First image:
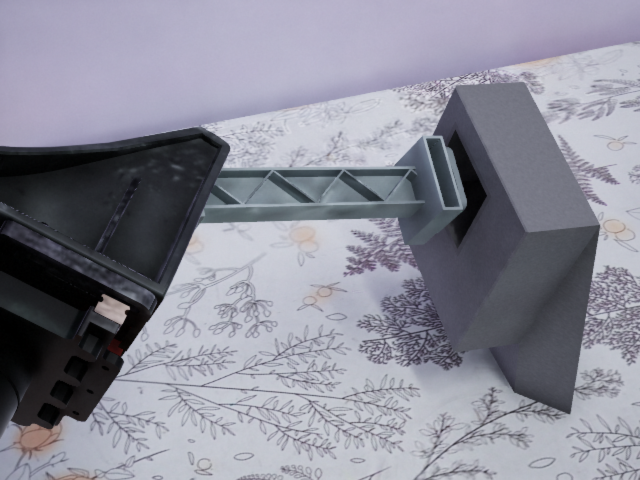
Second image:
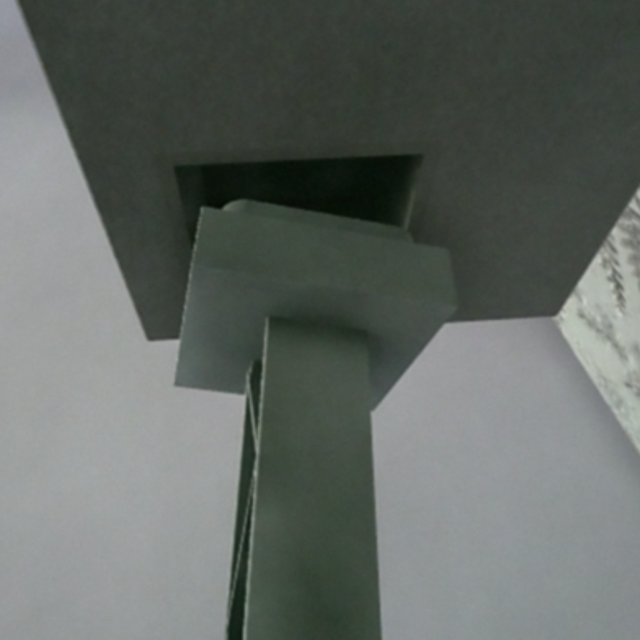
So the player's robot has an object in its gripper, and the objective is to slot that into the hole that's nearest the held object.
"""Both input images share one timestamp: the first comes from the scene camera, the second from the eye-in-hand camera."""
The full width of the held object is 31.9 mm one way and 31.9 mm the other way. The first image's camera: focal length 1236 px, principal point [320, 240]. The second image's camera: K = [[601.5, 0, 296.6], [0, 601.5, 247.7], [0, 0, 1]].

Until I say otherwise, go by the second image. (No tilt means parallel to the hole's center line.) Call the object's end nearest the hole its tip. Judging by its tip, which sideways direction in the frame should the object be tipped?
Left
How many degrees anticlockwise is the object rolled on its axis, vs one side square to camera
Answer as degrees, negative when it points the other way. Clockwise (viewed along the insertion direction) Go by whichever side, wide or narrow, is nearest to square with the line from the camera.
-12
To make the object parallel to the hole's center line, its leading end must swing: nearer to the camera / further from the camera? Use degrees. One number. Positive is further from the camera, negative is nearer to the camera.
-1
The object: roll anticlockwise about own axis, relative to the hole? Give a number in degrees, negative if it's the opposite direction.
-13
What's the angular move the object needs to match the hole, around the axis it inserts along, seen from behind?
13 degrees counterclockwise
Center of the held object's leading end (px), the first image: [443, 190]
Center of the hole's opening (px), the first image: [456, 189]
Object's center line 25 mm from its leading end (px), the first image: [388, 191]
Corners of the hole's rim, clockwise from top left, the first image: [455, 129], [487, 195], [457, 249], [428, 184]
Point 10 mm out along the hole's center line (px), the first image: [434, 191]
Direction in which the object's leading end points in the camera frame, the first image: [0.89, -0.03, 0.45]
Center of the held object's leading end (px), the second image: [301, 269]
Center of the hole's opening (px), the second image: [299, 239]
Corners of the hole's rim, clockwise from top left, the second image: [173, 165], [424, 153], [392, 293], [203, 304]
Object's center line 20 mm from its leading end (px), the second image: [297, 393]
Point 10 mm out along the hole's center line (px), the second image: [304, 292]
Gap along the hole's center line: 0.58 cm
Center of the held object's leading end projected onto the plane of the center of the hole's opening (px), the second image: [298, 239]
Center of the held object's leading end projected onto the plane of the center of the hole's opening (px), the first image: [456, 189]
